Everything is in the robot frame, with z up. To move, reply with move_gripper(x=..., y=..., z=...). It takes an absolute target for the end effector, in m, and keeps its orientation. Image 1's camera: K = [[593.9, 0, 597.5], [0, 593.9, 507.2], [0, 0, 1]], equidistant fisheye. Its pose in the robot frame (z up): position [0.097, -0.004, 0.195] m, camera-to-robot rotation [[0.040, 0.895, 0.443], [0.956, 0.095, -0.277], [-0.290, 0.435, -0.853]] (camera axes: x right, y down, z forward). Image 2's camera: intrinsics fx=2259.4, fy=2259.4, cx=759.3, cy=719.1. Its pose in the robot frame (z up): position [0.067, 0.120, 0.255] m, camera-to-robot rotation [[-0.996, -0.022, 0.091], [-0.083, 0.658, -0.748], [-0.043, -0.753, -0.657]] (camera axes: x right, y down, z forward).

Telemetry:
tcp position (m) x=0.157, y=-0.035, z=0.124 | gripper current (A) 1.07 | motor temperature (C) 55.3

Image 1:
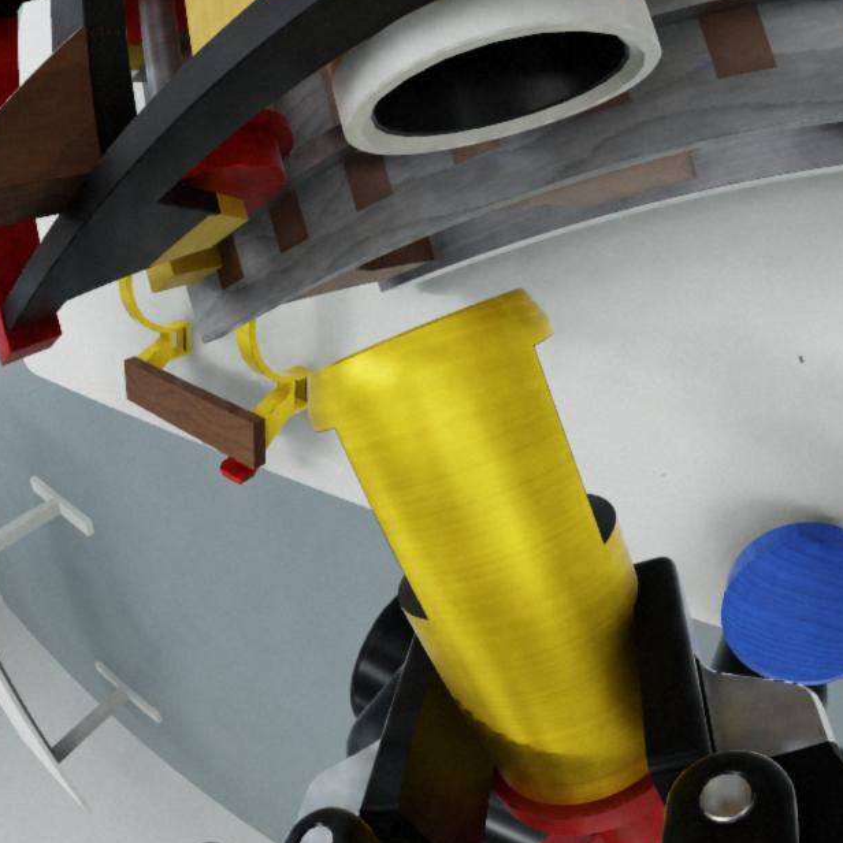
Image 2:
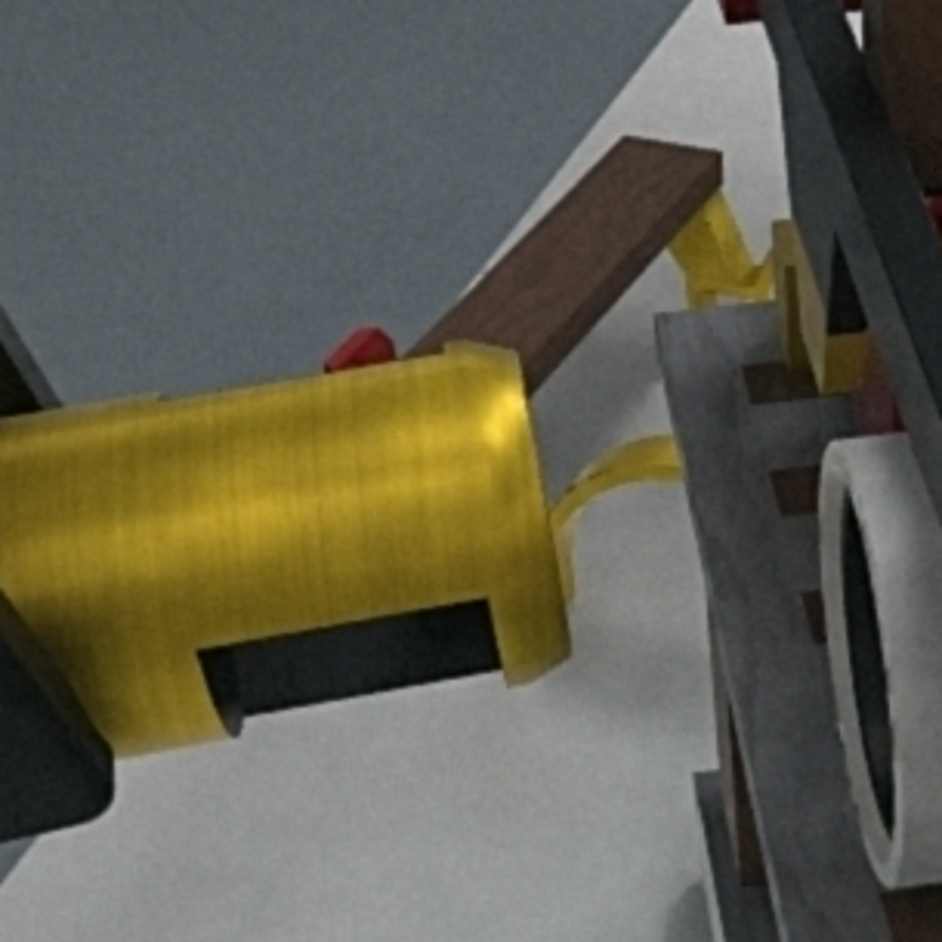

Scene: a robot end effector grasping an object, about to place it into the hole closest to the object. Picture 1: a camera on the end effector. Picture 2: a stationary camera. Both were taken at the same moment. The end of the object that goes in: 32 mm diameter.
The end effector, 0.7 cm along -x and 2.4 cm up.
move_gripper(x=0.150, y=-0.035, z=0.148)
